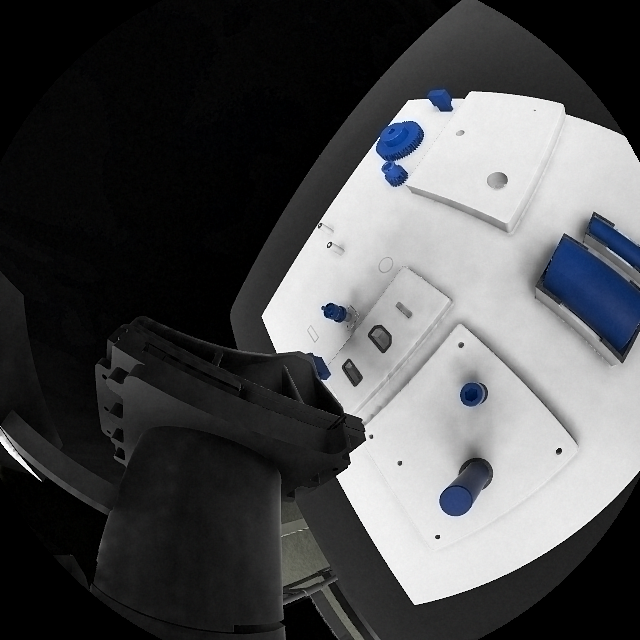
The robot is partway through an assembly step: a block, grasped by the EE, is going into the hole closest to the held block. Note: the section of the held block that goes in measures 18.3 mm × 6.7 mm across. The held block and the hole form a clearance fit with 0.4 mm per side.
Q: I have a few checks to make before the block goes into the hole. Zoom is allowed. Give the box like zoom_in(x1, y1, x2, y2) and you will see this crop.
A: zoom_in(290, 330, 390, 430)
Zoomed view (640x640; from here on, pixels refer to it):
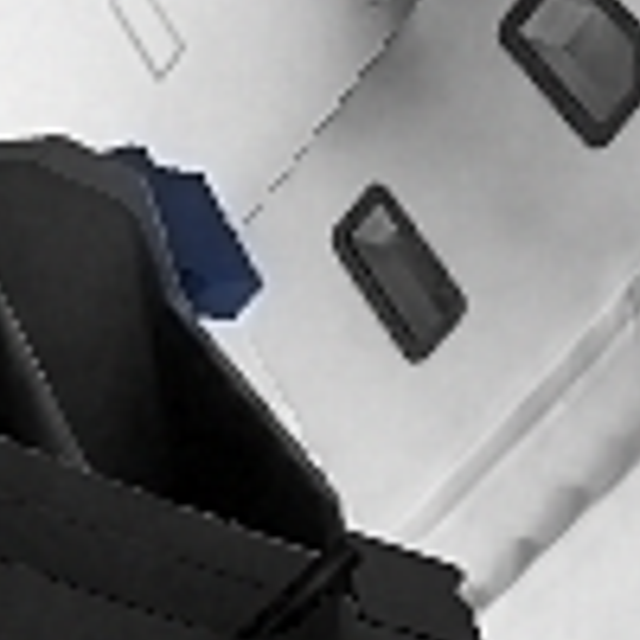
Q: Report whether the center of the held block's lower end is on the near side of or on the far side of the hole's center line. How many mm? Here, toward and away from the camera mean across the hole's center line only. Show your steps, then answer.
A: Leading end at x=217, y=246, hole at x=395, y=271
Gap along the axis ≈ 21.9 mm
Pushed straight in, it lands at x=339, y=264
Its miss has a component of 57.1 px to the far side
Scale that way ≈ 5.85 px/mm
Offset = 57.1 / 5.85 = 9.8 mm
So: 9.8 mm to the far side
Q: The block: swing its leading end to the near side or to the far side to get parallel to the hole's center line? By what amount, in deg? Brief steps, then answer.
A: Leading end at x=217, y=246
10 mm back along its center line: x=154, y=237
If it were straight, that would be at x=154, y=236
The difference has a component of 0.2 px to the near side
At about 5.62 px/mm, that's 0.2 / 5.62 = 0.0 mm
Its tail end leans asin(0.0 / 10) = 0° that way
So: 0°
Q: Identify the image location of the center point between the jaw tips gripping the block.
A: x=65, y=195
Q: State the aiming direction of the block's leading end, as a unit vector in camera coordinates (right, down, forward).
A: [0.73, 0.23, 0.64]
